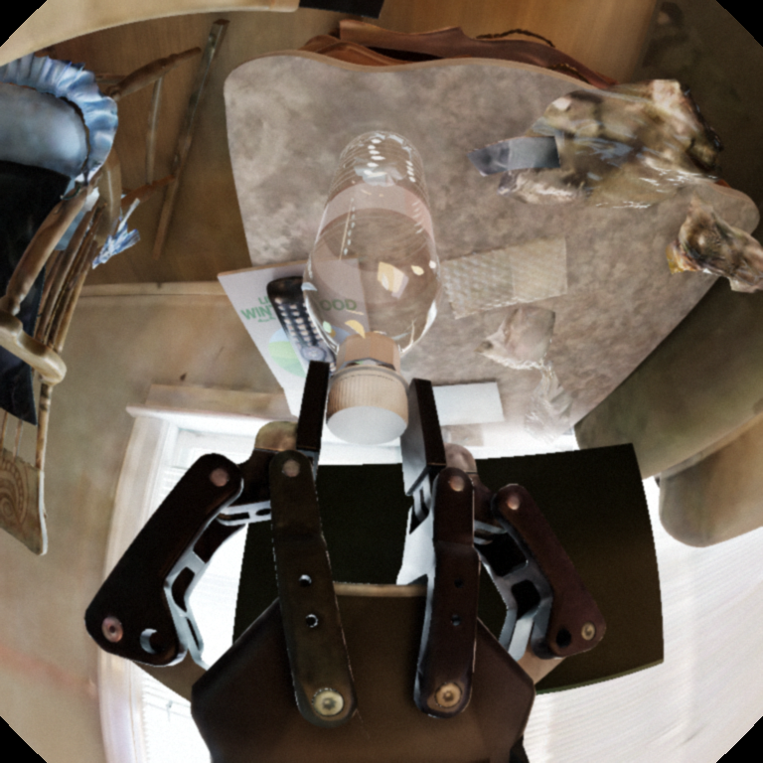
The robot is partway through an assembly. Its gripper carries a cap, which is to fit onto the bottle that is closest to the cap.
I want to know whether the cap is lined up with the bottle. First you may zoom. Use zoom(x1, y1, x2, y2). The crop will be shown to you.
zoom(300, 330, 430, 460)
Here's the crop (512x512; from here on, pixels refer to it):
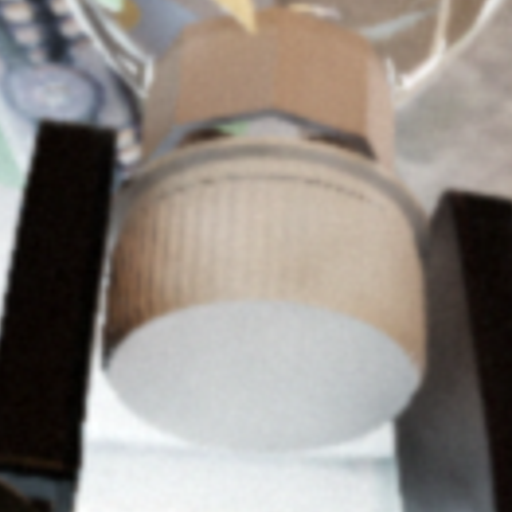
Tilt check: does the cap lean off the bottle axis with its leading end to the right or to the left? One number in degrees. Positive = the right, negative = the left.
-1.0
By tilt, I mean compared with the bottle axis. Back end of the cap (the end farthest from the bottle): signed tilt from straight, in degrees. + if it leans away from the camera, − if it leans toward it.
-5.8°
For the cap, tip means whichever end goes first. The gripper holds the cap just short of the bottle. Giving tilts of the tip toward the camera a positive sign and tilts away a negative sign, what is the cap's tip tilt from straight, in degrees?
-5.8°
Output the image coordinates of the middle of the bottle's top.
(265, 182)
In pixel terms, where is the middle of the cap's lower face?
(266, 239)
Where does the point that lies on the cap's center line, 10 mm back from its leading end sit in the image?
(263, 329)
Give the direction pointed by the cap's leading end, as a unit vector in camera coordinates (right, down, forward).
[0.00, -0.79, 0.61]
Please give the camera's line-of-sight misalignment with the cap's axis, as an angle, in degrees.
54.1°
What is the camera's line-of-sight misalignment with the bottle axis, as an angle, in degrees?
57.5°
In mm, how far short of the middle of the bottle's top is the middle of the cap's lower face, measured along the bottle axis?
6.3 mm
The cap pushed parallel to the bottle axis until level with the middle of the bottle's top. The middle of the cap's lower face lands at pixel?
(269, 182)
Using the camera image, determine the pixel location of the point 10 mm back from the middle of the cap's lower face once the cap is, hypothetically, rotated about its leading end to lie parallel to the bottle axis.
(261, 335)
